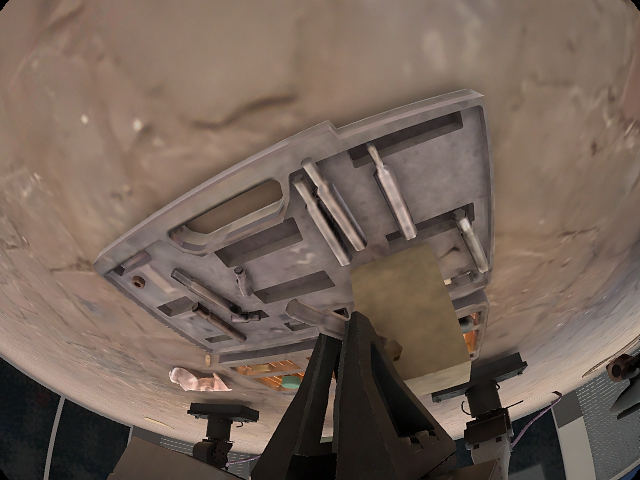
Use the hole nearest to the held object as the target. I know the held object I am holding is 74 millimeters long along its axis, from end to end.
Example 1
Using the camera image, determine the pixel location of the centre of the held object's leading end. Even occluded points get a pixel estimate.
x=380, y=342
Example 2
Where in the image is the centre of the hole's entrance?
x=390, y=351
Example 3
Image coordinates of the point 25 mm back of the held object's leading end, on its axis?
x=358, y=334
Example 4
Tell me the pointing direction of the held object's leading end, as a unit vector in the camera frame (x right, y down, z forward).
[0.64, 0.46, 0.62]
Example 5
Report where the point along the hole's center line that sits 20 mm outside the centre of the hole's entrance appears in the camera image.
x=381, y=339
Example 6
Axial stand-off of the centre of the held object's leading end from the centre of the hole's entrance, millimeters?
3.5 mm
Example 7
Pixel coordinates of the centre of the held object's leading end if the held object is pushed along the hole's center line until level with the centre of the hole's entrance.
x=381, y=344
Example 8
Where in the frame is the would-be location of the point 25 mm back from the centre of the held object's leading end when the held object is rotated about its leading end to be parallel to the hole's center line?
x=367, y=325
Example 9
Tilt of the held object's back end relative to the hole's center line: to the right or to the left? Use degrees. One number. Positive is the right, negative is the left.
-13
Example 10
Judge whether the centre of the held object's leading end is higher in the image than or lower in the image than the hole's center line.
higher
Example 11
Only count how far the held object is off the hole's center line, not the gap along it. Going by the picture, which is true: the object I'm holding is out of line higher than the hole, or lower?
higher
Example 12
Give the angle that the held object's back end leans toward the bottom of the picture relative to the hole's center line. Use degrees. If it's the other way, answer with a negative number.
7
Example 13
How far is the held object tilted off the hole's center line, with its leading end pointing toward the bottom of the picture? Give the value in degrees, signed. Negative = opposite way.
-7
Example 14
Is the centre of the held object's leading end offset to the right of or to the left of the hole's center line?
left
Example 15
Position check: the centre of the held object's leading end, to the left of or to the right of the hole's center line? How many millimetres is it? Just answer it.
4.6 mm left
